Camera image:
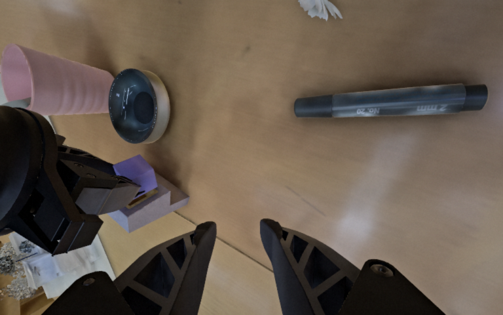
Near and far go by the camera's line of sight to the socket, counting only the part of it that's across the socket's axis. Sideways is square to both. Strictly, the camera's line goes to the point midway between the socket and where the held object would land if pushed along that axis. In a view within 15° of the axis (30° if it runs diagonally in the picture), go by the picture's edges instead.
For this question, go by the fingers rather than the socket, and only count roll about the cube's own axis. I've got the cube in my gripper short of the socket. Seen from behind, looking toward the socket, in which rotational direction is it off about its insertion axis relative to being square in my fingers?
Clockwise
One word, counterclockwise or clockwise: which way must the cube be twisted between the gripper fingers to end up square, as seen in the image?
counterclockwise
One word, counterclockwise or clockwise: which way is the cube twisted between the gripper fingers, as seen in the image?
clockwise
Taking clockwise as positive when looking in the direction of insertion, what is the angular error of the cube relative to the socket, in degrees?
10°
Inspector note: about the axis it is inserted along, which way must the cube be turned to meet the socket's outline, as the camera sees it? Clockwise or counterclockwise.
counterclockwise
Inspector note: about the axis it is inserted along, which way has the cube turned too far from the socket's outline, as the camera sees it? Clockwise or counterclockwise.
clockwise
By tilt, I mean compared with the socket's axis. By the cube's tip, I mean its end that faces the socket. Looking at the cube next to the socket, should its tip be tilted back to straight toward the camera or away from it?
Its tip should be tilted back toward the camera.
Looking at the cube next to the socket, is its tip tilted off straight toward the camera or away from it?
Its tip is tilted off away from the camera.
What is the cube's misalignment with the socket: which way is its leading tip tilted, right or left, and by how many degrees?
Right, 9 degrees
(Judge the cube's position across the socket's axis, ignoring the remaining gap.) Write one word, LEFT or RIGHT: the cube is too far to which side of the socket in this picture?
RIGHT
